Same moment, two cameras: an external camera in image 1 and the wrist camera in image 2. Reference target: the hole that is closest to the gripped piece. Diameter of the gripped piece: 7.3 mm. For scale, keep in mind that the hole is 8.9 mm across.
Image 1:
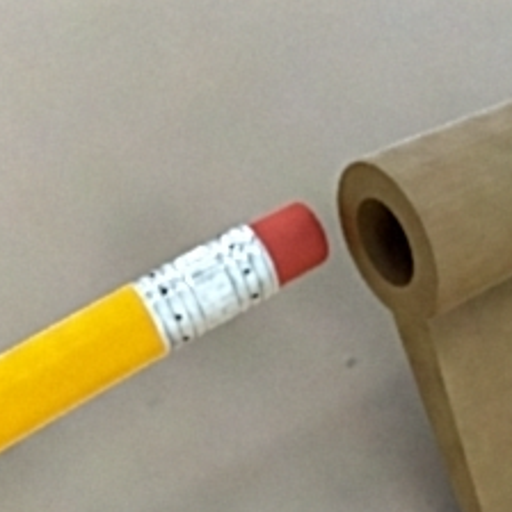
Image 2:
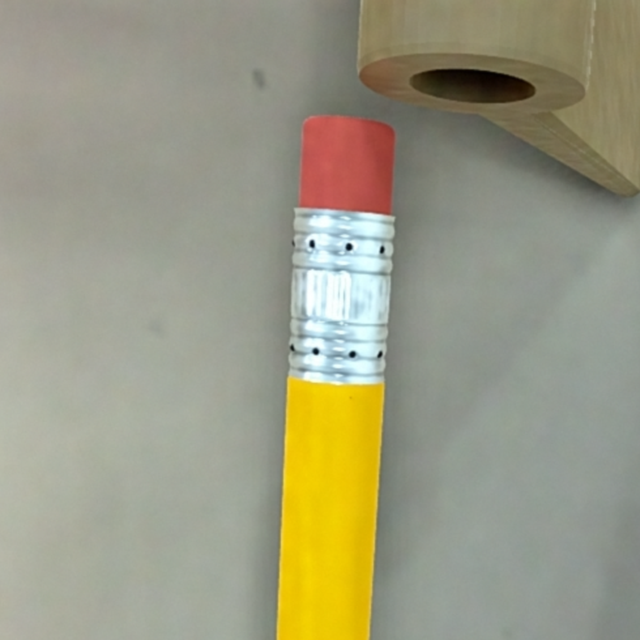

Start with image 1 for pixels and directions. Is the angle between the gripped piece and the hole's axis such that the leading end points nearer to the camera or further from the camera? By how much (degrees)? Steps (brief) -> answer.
If it were straight, the gripped piece would be seen about 67° from end-on
It's seen about 70° from end-on
Its back end leans 70 - 67 = 3° further from the camera, so its leading end points nearer to the camera
Answer: Nearer, 3°
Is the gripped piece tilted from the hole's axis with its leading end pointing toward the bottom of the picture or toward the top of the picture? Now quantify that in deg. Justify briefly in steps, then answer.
Leading end at (313, 230)
30 mm back along its center line: (38, 381)
If it were straight, that would be at (28, 360)
The difference has a component of 22.4 px toward the bottom of the picture
At about 11.62 px/mm, that's 22.4 / 11.62 = 1.9 mm
Its back end leans asin(1.9 / 30) = 4° that way, so its leading end points toward the top of the picture
Answer: Up, 4°
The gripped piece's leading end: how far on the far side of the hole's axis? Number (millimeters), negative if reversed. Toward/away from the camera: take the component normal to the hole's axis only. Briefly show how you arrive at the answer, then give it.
Image 1: leading end at (313, 230), hole at (384, 242)
Image 2: leading end at (349, 121), hole at (472, 87)
Let g be the gap along the axis, d the offset away from image 1's camera, and s the offset downward in image 1
s ≈ -3.8 mm
In image 1 it looks 5.8 mm out along the axis: 0.89 g + 0.45 d + 0.01 s = 5.8
In image 2 it looks -8.6 mm across the axis (right is positive): -0.76 d + 0.65 s = -8.6
Solving: g = 2.5 mm, d = 8.1 mm
Answer: 8.1
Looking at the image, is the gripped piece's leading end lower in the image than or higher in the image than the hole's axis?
Higher
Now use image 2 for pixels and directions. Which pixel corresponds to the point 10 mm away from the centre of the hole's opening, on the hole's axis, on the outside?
(462, 234)
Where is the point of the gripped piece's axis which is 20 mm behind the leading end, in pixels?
(335, 399)
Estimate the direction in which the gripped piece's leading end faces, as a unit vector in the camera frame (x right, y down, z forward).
[0.08, -0.97, -0.21]
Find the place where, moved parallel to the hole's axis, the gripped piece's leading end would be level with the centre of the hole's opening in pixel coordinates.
(351, 85)
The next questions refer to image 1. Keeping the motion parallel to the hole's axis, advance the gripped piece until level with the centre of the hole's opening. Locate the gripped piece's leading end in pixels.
(334, 220)
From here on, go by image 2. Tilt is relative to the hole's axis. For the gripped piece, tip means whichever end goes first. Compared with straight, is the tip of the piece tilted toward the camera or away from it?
The tip is tilted 5° toward the camera.
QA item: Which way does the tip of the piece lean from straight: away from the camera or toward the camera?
The tip leans 5° toward the camera.
